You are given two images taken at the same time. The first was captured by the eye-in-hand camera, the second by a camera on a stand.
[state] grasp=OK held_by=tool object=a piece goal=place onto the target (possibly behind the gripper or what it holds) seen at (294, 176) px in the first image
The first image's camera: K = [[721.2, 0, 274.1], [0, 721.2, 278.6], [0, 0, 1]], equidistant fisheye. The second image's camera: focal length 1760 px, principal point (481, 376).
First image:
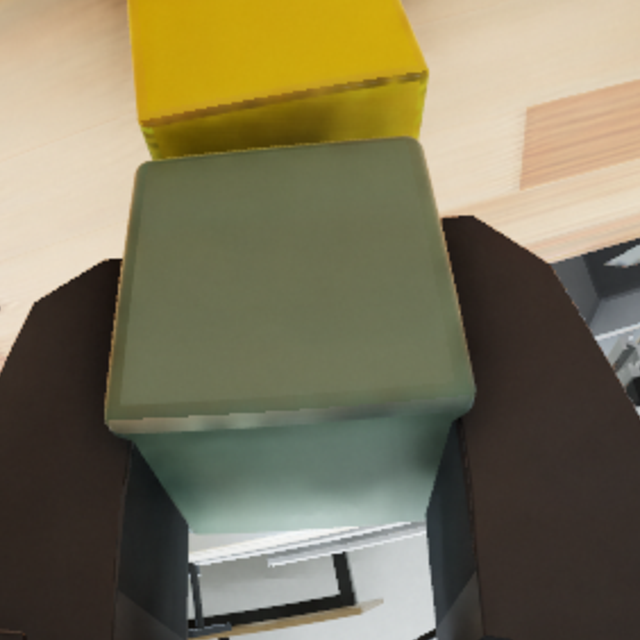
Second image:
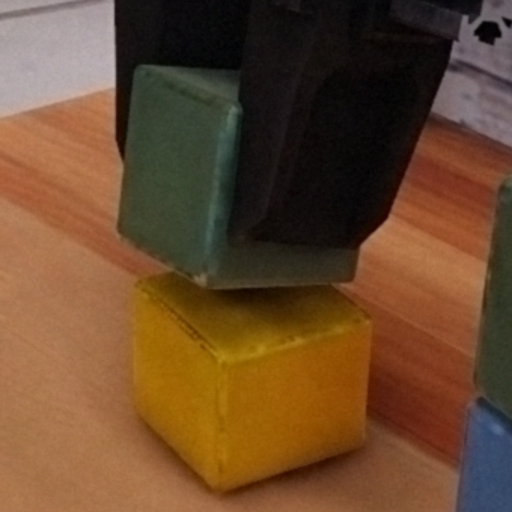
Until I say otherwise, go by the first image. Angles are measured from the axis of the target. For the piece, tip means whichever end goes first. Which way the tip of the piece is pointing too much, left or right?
It points too much to the right.
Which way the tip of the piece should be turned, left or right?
It should be turned to the left.
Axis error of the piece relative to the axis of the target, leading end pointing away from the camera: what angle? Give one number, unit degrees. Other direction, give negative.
13
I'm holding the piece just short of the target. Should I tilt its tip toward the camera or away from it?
Toward the camera.
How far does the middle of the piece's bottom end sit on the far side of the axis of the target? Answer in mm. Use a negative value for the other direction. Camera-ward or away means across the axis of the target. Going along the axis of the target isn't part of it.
2
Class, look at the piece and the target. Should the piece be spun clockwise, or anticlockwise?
clockwise
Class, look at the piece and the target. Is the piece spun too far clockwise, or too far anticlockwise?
anticlockwise
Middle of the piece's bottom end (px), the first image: (290, 237)
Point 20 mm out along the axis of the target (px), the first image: (331, 340)
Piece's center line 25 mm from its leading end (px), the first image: (299, 444)
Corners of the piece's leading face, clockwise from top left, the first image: (132, 156), (421, 126), (413, 302), (193, 320)
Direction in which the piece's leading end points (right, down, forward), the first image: [-0.02, -0.80, 0.60]
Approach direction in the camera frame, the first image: [-0.17, -0.89, 0.42]
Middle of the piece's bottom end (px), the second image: (235, 262)
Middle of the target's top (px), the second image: (253, 297)
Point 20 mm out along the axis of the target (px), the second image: (256, 187)
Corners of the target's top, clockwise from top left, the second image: (129, 277), (281, 241), (377, 317), (220, 360)
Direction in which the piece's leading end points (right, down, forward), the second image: [-0.18, 0.94, 0.29]
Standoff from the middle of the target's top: 6 mm
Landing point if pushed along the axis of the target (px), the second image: (234, 296)
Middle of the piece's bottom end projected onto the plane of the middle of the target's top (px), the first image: (280, 191)
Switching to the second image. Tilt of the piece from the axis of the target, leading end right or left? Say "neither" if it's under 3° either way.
Left
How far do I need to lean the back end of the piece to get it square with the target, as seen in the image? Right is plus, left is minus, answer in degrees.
-6°
